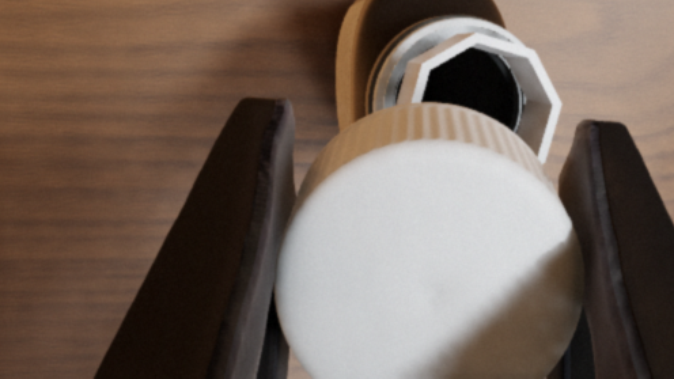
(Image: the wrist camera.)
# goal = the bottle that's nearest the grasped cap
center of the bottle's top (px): (485, 114)
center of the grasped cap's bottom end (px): (426, 232)
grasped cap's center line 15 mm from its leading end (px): (430, 290)
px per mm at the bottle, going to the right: 6.4
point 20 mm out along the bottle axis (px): (527, 128)
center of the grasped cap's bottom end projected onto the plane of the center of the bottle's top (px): (389, 185)
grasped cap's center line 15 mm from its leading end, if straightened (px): (457, 270)
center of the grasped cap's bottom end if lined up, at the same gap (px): (551, 137)
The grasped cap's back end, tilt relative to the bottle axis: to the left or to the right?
left
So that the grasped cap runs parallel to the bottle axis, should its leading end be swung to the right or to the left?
left
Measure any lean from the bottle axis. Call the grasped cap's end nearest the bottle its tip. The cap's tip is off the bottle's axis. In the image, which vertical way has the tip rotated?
Up
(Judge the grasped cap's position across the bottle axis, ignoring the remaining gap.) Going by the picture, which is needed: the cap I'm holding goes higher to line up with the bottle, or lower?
higher
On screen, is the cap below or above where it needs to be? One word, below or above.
below
